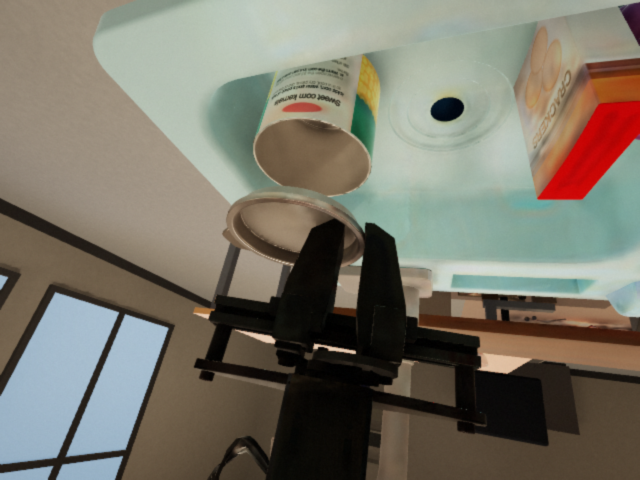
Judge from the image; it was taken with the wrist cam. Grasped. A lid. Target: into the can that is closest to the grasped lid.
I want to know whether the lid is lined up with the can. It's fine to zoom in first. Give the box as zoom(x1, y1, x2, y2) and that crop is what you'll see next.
zoom(190, 70, 410, 290)
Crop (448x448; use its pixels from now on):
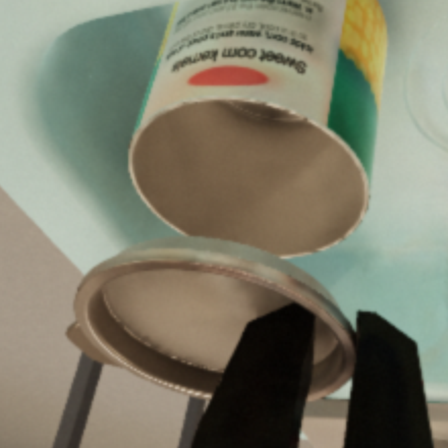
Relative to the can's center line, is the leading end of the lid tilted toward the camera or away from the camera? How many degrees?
3° away
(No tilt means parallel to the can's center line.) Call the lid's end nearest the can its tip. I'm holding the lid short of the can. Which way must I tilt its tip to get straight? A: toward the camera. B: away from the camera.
A
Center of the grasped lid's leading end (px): (222, 312)
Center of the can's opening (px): (247, 190)
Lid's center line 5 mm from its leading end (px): (218, 331)
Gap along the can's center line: 34.6 mm
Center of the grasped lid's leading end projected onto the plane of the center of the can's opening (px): (249, 190)
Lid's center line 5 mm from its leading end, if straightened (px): (218, 332)
